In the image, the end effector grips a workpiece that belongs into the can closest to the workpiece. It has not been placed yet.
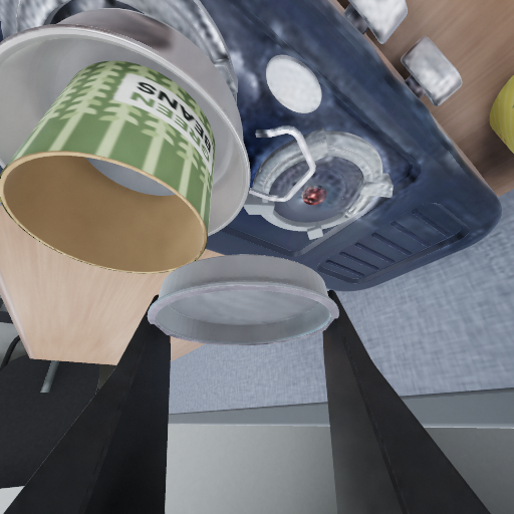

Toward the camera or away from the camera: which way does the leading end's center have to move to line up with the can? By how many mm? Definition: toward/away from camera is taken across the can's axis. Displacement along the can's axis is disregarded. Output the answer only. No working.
2 mm toward

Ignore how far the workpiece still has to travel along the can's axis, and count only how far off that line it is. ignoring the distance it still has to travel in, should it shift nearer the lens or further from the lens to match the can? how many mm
nearer the lens, 2 mm

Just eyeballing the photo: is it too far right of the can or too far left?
It's too far right.

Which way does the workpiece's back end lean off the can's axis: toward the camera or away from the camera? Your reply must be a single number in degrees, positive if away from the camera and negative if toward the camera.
0.6
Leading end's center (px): (244, 295)
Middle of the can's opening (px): (116, 230)
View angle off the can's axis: 56.5°
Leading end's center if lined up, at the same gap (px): (100, 276)
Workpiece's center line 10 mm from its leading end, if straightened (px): (244, 322)
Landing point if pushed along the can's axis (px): (244, 254)
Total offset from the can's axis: 48 mm
